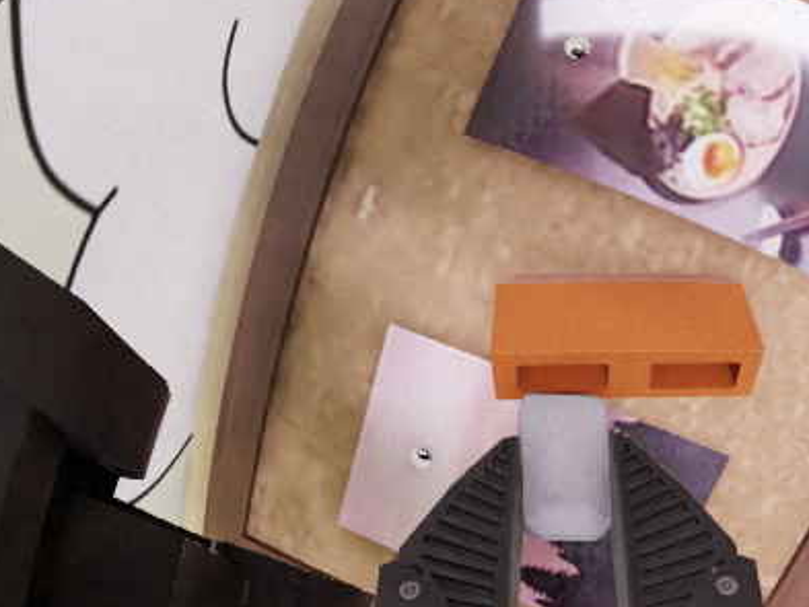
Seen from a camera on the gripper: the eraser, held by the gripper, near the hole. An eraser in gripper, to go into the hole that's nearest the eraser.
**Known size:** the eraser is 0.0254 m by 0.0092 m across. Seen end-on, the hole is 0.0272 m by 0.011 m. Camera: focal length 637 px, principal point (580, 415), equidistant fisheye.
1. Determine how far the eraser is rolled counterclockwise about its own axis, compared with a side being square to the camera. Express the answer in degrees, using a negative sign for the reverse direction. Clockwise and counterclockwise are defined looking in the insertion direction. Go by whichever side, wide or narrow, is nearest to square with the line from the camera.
-9
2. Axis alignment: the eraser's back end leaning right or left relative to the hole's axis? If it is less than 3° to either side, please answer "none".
none
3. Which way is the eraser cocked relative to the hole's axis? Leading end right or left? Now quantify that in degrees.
1° left
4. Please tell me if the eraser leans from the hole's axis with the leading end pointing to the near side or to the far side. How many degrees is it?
8° to the near side
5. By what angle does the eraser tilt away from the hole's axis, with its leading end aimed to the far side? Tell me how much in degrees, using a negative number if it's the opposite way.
-8
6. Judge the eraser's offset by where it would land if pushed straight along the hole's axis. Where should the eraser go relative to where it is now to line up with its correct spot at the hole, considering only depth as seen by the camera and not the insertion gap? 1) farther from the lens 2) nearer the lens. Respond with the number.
2
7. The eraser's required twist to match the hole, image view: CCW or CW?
CCW
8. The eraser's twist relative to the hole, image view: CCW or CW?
CW
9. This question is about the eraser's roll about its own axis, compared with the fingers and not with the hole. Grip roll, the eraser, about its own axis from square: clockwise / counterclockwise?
Clockwise
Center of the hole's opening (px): (562, 377)
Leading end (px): (561, 401)
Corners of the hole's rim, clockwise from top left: (515, 365), (609, 363), (607, 389), (517, 391)
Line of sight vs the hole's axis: 46°
